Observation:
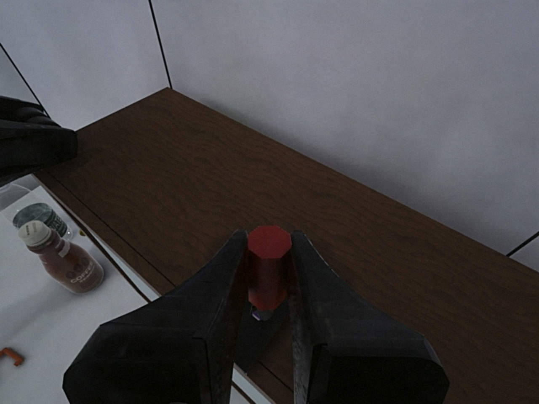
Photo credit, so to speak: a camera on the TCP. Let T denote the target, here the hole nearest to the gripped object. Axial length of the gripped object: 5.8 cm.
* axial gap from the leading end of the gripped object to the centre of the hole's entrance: 3.7 mm
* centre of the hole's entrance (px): (260, 309)
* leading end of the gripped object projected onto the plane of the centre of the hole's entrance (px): (264, 319)
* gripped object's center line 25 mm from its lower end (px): (266, 289)

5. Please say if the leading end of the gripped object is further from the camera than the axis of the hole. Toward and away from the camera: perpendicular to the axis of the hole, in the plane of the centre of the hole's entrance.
no

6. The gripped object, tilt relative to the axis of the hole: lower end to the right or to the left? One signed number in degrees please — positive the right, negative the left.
-1

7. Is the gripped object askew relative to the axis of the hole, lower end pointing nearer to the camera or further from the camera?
nearer
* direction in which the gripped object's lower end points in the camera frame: [-0.04, 0.75, 0.66]
